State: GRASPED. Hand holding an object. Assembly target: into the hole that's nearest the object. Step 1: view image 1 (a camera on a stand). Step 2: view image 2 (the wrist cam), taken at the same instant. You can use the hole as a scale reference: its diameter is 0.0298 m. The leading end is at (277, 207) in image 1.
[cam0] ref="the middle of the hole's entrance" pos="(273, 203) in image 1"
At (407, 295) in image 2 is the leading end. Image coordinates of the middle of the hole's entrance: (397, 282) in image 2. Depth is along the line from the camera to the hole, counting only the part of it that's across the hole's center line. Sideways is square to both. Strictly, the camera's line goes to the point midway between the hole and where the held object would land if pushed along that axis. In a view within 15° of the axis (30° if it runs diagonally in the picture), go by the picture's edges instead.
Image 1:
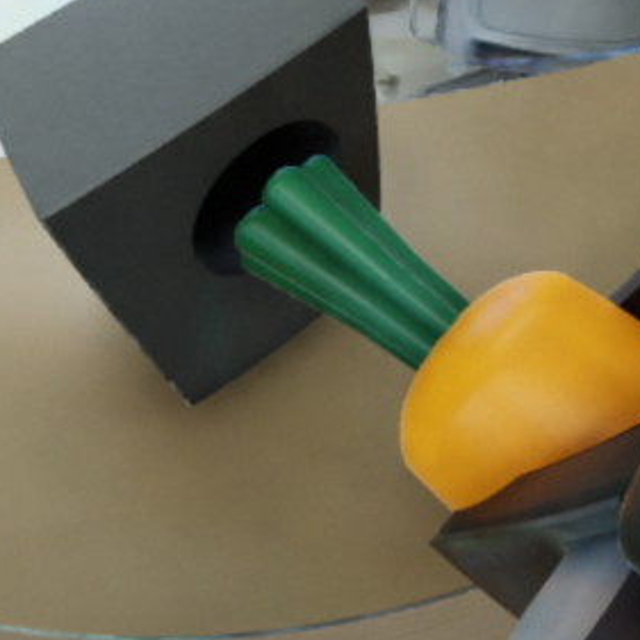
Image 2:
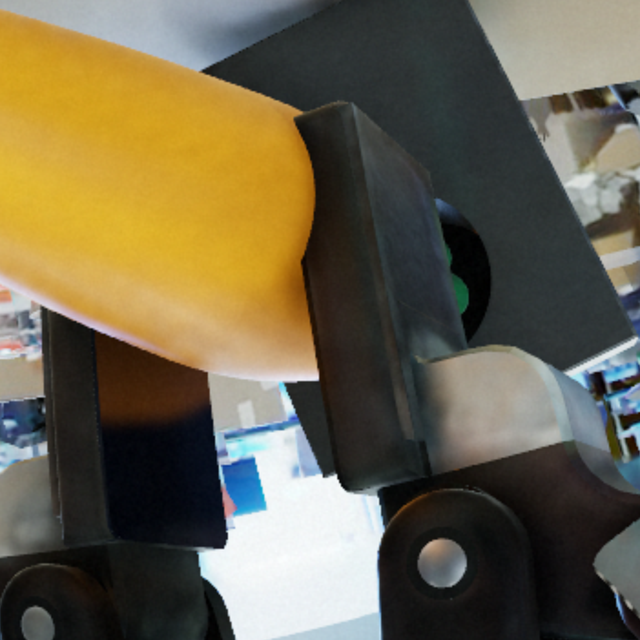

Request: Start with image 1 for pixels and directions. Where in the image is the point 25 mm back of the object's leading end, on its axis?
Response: (407, 310)

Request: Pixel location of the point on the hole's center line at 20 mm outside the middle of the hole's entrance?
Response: (359, 284)

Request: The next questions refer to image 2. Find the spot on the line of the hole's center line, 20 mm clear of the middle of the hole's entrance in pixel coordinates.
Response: (369, 269)

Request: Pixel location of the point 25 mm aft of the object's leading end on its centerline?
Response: (349, 275)

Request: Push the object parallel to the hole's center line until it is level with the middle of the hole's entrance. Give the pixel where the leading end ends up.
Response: (411, 297)

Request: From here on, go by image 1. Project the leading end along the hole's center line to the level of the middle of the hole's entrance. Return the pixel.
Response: (264, 195)

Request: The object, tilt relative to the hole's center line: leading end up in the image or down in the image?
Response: Down

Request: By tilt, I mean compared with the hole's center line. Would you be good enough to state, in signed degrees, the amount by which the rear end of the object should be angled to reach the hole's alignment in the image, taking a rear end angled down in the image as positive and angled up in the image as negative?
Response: +4°

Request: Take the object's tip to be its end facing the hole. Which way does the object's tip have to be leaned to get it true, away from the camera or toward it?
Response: Away

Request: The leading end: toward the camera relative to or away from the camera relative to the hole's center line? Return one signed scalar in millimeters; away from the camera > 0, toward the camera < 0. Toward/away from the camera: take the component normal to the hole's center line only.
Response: -3

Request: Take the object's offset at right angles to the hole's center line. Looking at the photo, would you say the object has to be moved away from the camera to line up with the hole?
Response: Yes
